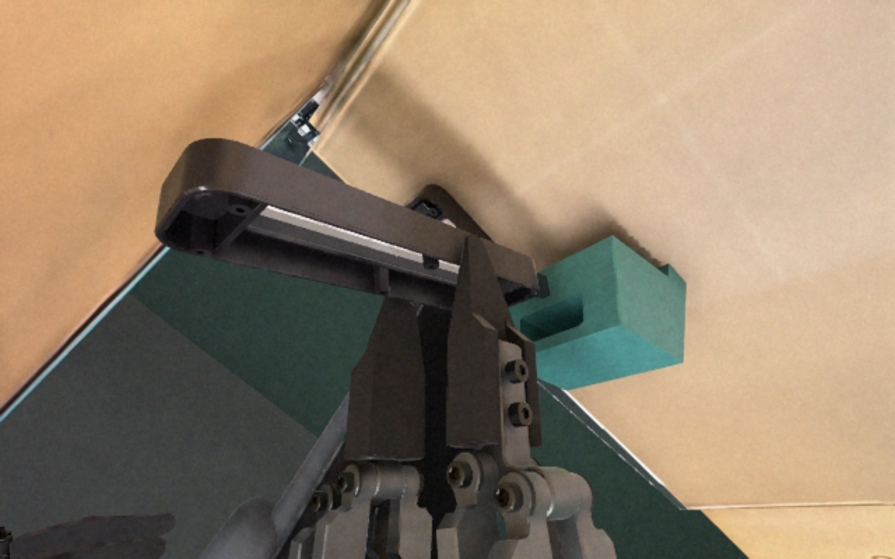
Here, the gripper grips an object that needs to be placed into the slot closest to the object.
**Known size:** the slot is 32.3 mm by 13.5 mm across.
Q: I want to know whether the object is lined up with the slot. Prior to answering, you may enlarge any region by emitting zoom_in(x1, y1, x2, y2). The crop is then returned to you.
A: zoom_in(240, 20, 670, 450)
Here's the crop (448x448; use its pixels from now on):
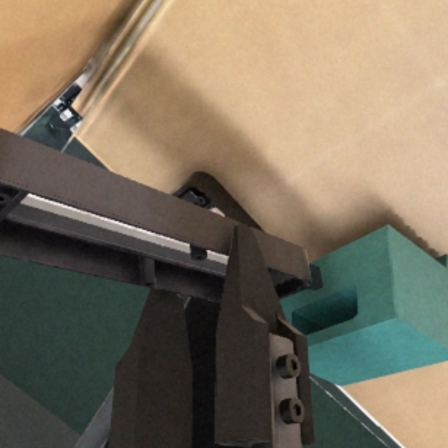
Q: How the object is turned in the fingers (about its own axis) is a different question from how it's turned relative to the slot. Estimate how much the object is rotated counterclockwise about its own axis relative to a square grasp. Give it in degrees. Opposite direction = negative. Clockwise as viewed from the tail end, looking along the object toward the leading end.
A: 1
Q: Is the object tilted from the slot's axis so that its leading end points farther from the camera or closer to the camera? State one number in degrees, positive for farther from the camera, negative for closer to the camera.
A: 15
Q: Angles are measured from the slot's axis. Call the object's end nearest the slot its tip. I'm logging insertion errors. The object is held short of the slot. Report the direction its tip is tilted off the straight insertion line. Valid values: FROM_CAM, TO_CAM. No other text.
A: FROM_CAM
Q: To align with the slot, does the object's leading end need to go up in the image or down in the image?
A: Down
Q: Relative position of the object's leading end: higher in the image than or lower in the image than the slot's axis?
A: Higher
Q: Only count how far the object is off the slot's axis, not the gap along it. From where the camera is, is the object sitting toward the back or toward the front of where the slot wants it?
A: back
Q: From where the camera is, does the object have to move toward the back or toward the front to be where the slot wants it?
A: front
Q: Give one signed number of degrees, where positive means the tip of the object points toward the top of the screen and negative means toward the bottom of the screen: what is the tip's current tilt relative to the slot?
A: 8
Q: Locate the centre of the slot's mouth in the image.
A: (322, 313)
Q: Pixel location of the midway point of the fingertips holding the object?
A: (199, 244)
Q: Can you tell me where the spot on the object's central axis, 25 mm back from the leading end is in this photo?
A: (251, 274)
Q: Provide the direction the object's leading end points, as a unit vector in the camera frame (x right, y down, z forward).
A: [0.71, 0.20, 0.68]
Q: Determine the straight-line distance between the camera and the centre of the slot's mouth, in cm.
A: 18.6 cm
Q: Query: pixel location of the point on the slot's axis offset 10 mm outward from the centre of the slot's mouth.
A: (304, 303)
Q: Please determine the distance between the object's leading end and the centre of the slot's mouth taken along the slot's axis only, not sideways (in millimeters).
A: 15
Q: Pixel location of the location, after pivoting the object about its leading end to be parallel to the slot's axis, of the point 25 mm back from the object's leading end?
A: (245, 259)
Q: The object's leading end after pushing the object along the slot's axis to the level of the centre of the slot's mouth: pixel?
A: (321, 302)
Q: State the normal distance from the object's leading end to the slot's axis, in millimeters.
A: 5
